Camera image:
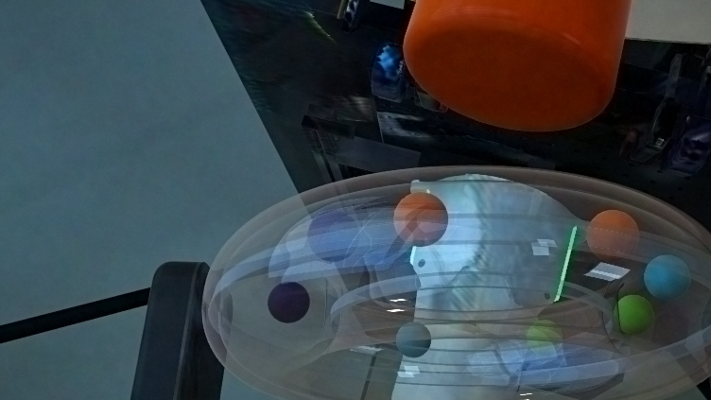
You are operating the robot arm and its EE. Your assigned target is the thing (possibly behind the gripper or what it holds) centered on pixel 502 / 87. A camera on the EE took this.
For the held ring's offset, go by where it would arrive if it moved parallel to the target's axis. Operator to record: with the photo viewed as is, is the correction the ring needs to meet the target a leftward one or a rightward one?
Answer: Leftward

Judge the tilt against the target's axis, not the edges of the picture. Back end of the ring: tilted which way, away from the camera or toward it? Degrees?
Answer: Toward the camera, 6°

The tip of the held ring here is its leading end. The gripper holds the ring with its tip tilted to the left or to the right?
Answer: The tip is tilted to the left.
